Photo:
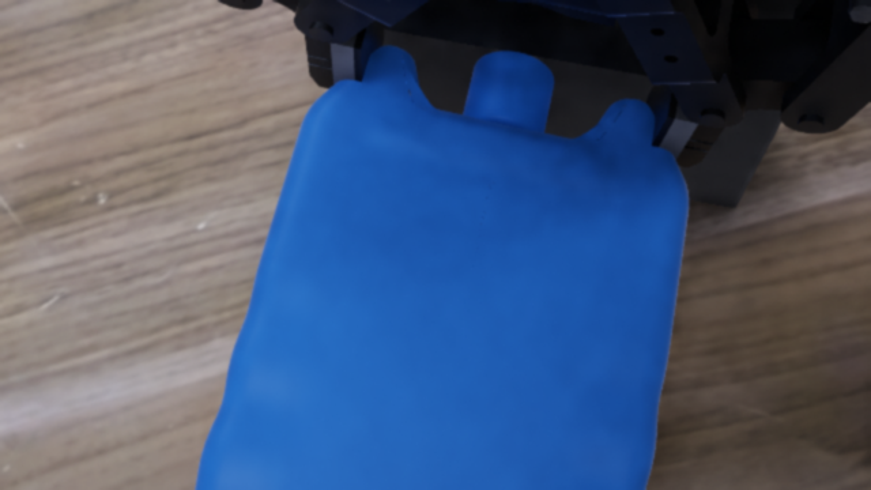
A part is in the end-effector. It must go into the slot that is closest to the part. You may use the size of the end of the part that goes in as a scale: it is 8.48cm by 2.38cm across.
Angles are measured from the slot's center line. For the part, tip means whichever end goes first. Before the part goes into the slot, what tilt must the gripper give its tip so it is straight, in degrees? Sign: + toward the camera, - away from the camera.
+4.8°
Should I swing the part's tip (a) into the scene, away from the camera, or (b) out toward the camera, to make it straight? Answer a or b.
b
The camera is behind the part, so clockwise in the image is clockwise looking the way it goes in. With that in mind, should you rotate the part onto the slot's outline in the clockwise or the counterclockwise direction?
Rotate it in the counterclockwise direction.
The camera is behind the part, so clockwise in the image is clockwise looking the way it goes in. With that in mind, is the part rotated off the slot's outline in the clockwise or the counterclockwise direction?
It's rotated off in the clockwise direction.
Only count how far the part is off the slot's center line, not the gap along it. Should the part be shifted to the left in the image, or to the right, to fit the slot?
It should be shifted to the right.
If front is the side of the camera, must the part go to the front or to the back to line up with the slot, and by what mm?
To the back, 4.8 mm.
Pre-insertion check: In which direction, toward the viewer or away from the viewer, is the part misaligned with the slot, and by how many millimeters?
Toward the viewer, 4.8 mm
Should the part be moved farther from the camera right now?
Yes
